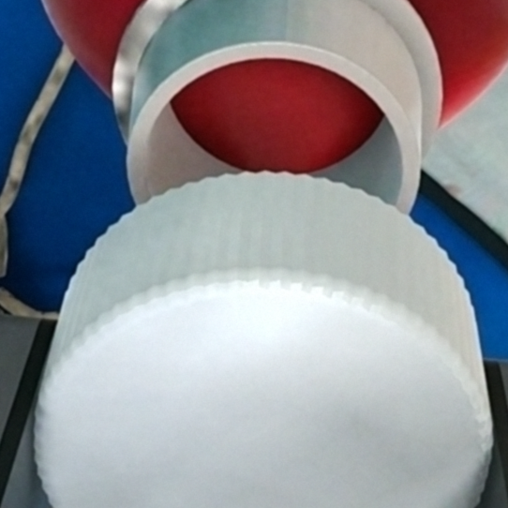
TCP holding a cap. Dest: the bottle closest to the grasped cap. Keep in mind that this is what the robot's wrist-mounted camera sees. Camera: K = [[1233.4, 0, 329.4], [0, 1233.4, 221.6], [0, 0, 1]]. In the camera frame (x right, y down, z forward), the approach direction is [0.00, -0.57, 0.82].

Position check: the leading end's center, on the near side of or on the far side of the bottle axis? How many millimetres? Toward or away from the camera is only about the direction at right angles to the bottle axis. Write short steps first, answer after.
Leading end at (269, 348), bottle at (273, 174)
Gap along the axis ≈ 24.2 mm
Pushed straight on, it lands at (277, 210)
Its miss has a component of 36.1 px to the far side
Scale that way ≈ 7.36 px/mm
Offset = 36.1 / 7.36 = 4.9 mm
Answer: far side, 4.9 mm
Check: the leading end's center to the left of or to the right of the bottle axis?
right
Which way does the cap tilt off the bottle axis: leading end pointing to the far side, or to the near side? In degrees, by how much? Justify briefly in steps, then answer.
Leading end at (269, 348)
10 mm back along its center line: (265, 416)
If it were straight, that would be at (264, 419)
The difference has a component of 2.7 px to the near side
At about 7.97 px/mm, that's 2.7 / 7.97 = 0.3 mm
Its back end leans asin(0.3 / 10) = 2° that way, so its leading end points to the far side
Answer: far side, 2 degrees
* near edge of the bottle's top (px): (282, 39)
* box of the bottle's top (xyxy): [126, 41, 418, 289]
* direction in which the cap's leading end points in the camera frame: [-0.01, -0.54, 0.84]
